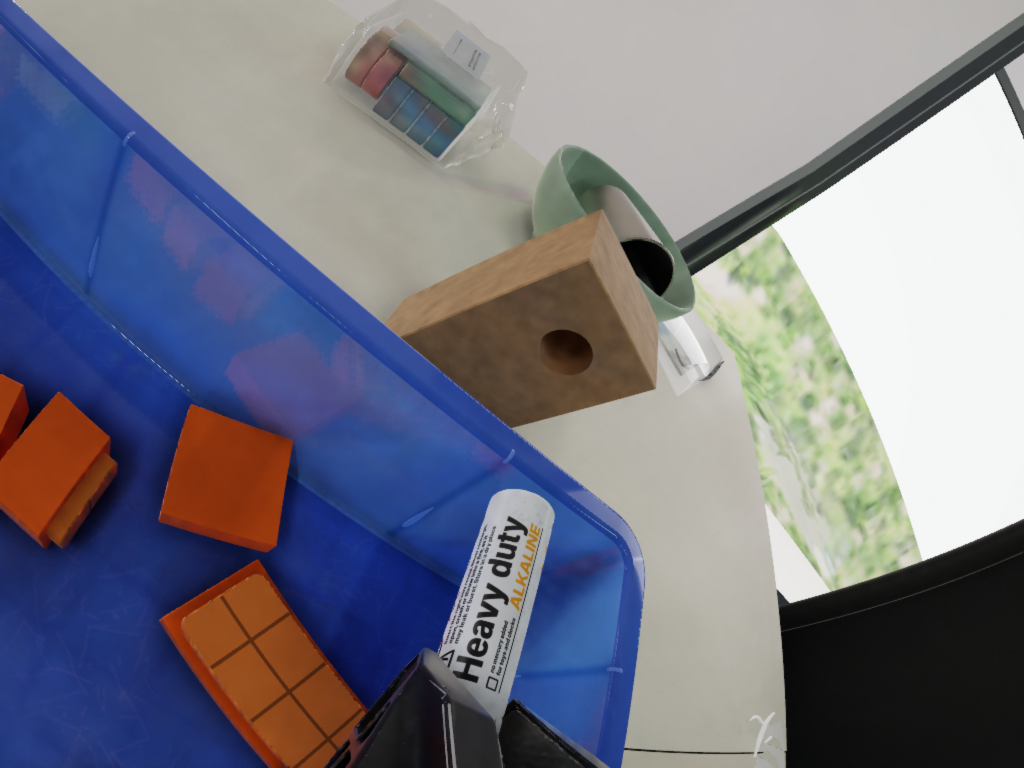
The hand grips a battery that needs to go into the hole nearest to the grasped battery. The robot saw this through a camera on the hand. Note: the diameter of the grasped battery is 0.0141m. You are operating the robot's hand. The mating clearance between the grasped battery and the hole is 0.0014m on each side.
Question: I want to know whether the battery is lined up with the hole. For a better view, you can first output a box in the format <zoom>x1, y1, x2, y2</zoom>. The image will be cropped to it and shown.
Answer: <zoom>380, 168, 980, 768</zoom>
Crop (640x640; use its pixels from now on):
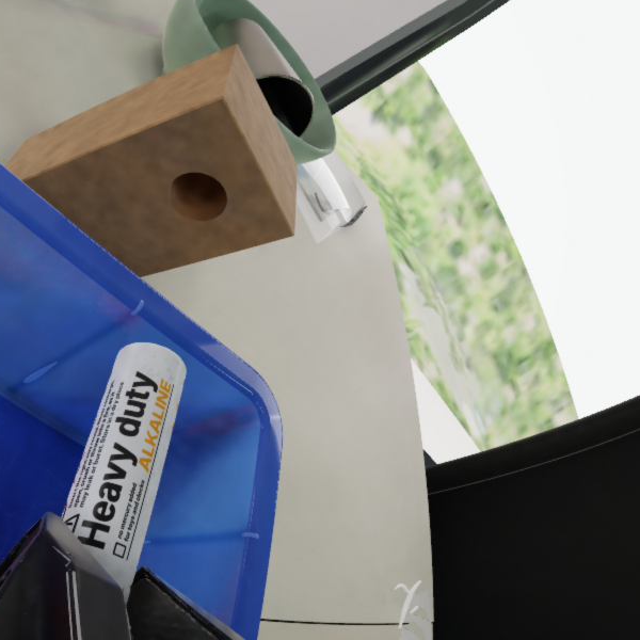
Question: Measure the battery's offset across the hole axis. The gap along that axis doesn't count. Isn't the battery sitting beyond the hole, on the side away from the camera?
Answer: No
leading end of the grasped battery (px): [152, 362]
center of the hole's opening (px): [197, 197]
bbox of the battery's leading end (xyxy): [118, 340, 187, 383]
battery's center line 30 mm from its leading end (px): [111, 499]
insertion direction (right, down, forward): [0.24, -0.63, 0.74]
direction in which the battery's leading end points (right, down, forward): [0.24, -0.63, 0.74]
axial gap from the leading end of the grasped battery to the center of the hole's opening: 6.18 cm
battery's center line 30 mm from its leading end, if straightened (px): [110, 499]
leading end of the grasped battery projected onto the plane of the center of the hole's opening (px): [202, 184]
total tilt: 0°
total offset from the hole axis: 0.47 cm
